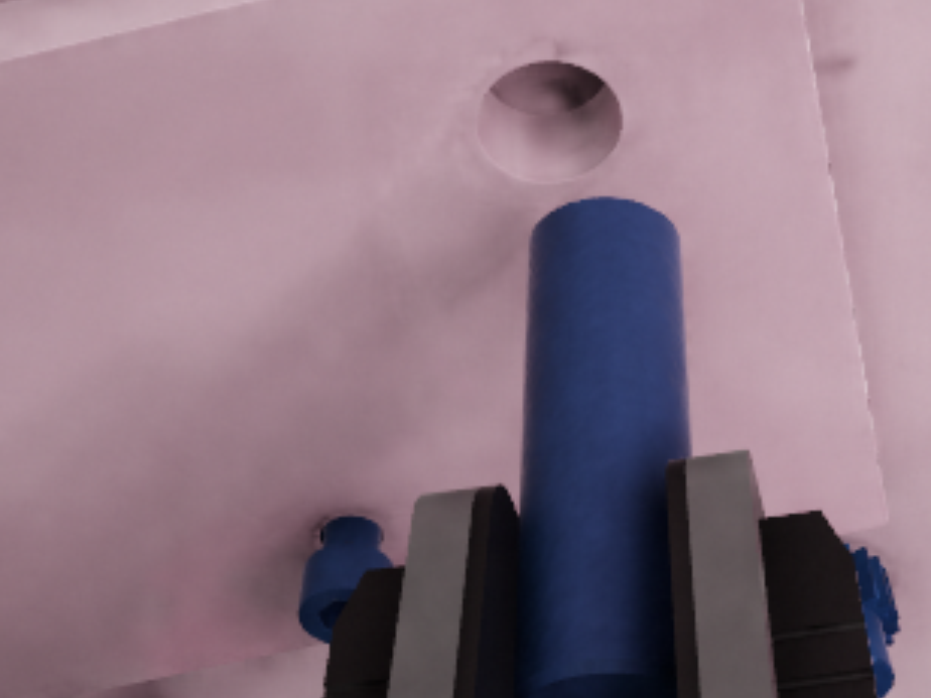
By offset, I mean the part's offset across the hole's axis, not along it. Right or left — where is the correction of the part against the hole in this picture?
Left
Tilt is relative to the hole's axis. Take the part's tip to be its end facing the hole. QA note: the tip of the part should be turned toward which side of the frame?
Left
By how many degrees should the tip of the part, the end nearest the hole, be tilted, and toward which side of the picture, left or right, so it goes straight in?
4° to the left
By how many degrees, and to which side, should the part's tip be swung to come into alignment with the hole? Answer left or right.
4 degrees, left
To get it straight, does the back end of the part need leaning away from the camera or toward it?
Toward the camera
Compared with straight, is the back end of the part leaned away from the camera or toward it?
Away from the camera
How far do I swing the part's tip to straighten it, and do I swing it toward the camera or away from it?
12°, away from the camera
